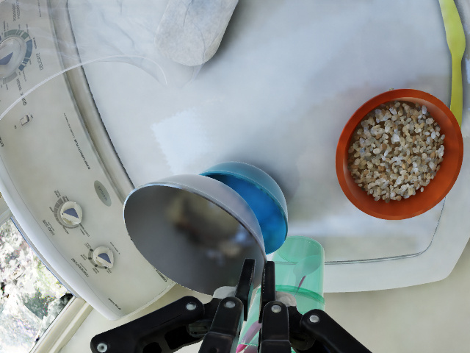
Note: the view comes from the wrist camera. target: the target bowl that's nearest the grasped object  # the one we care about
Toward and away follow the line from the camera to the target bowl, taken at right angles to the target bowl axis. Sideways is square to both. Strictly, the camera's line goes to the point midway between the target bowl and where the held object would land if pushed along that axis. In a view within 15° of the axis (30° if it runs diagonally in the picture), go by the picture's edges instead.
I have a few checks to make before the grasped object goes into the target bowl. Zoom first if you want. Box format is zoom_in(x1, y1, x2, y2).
zoom_in(70, 90, 320, 340)
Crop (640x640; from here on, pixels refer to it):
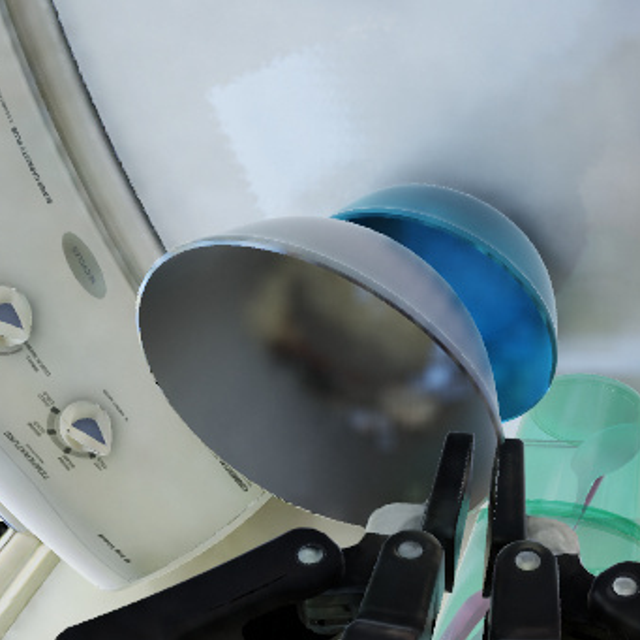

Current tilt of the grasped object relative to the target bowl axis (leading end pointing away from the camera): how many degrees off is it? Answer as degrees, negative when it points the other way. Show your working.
If it were straight, the grasped object would be seen about 50° from end-on
It's seen about 44° from end-on
Its rear end leans 50 - 44 = 6° toward the camera, so its leading end points away from the camera
Answer: 6

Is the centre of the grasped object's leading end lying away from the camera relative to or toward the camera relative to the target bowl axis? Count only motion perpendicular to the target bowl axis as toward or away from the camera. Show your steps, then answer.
Leading end at [360, 316], target bowl at [412, 336]
Gap along the axis ≈ 11.0 mm
Pushed straight in, it lands at [372, 297]
Its miss has a component of 13.8 px toward the camera
Scale that way ≈ 1.77 px/mm
Offset = 13.8 / 1.77 = 7.8 mm
Answer: Toward
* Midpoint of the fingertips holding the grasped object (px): [483, 463]
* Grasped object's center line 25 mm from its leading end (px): [331, 360]
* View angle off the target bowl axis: 49 degrees
